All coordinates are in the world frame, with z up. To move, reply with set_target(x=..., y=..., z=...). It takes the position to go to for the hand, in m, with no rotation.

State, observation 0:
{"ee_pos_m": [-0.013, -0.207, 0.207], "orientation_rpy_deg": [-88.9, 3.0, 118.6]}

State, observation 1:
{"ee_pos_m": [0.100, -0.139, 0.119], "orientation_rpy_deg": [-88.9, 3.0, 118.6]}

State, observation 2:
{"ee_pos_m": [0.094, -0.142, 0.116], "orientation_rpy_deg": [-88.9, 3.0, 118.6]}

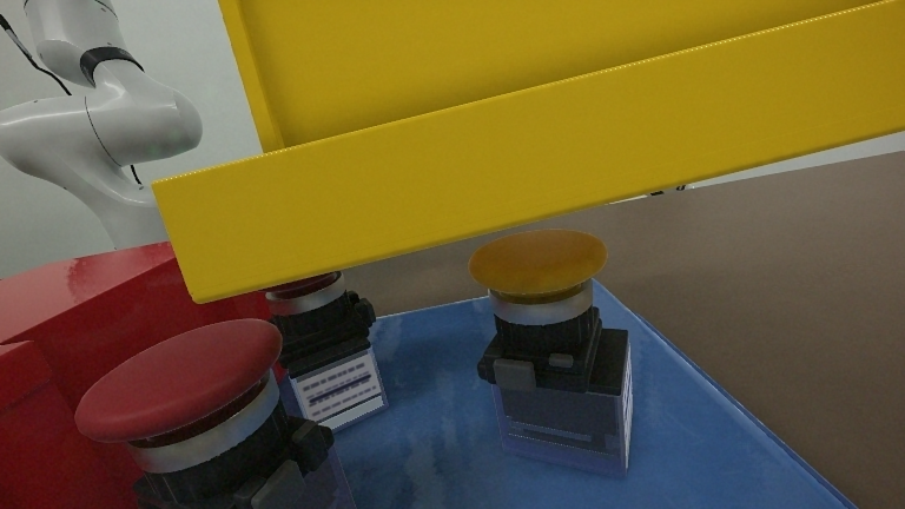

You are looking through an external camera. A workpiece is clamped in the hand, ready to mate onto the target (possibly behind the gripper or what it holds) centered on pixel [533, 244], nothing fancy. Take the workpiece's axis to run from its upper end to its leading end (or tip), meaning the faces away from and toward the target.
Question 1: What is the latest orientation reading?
[-88.9, 3.0, 118.6]
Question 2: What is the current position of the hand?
[0.094, -0.142, 0.116]
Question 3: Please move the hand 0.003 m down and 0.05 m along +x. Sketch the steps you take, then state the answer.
Now at [0.094, -0.142, 0.116]
Move by [0.050, 0.000, -0.003]
x: 0.094 + 0.050 = 0.144
y: -0.142 + 0.000 = -0.142
z: 0.116 - 0.003 = 0.113
Answer: set_target(x=0.144, y=-0.142, z=0.113)
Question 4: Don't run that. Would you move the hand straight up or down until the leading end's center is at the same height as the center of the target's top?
set_target(x=0.094, y=-0.142, z=0.101)
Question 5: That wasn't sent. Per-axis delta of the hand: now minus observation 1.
[-0.006, -0.003, -0.003]
